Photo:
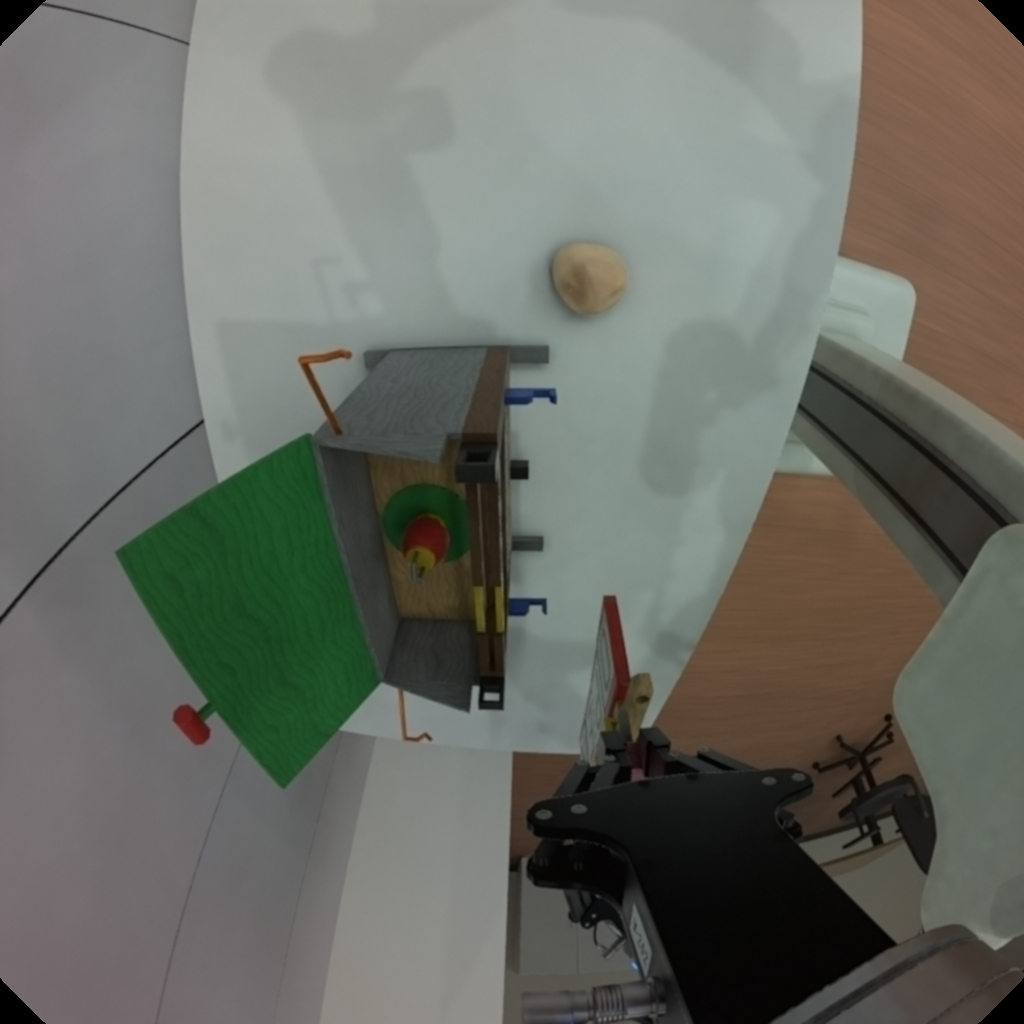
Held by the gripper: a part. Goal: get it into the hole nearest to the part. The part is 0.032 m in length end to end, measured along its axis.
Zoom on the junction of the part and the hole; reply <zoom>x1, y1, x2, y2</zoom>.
<zoom>570, 680, 680, 790</zoom>
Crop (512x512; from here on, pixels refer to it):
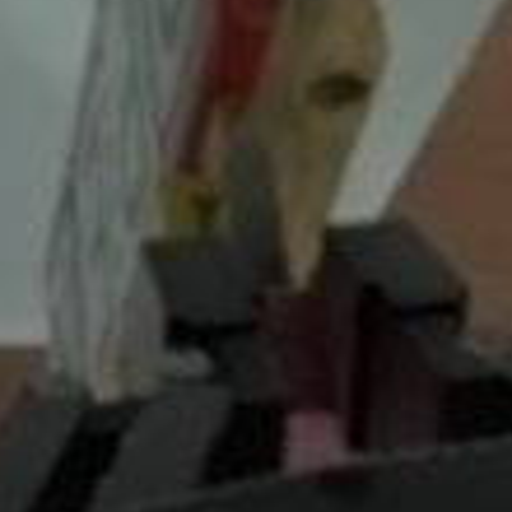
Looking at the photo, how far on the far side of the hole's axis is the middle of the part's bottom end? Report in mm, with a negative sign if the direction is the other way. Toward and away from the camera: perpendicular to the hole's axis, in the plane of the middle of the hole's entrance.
1.6
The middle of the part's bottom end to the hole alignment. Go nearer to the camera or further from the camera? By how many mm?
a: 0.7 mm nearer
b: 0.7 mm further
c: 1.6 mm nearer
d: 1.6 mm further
c
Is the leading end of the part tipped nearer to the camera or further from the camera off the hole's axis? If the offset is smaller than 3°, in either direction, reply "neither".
nearer
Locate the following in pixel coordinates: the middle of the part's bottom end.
(241, 128)
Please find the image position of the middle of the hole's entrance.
(333, 91)
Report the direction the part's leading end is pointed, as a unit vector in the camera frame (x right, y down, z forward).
[-0.01, -0.67, 0.74]
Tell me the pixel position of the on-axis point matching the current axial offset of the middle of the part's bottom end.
(335, 102)
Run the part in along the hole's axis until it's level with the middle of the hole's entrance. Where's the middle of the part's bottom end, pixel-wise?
(240, 117)
